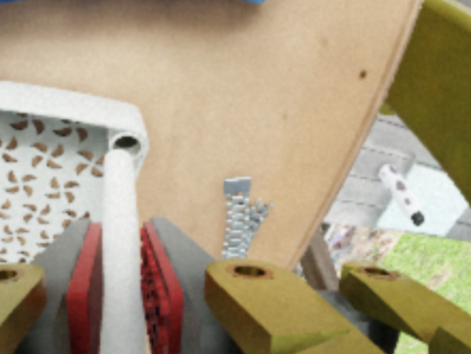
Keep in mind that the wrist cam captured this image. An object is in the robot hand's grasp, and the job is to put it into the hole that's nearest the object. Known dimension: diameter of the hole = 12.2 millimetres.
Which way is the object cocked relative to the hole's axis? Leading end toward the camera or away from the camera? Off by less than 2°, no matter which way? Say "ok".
away

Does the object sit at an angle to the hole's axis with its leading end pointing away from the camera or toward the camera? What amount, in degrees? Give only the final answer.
4° away

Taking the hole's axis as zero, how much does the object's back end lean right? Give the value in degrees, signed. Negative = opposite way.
-1
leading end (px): (118, 161)
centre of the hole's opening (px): (126, 148)
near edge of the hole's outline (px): (126, 136)
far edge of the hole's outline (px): (127, 159)
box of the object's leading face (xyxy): [103, 149, 132, 172]
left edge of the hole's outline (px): (112, 149)
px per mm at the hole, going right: 2.3
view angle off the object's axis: 32°
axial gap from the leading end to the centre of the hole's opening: 10 mm
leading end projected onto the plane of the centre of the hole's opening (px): (117, 148)
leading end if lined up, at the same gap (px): (128, 160)
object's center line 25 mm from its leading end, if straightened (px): (120, 199)
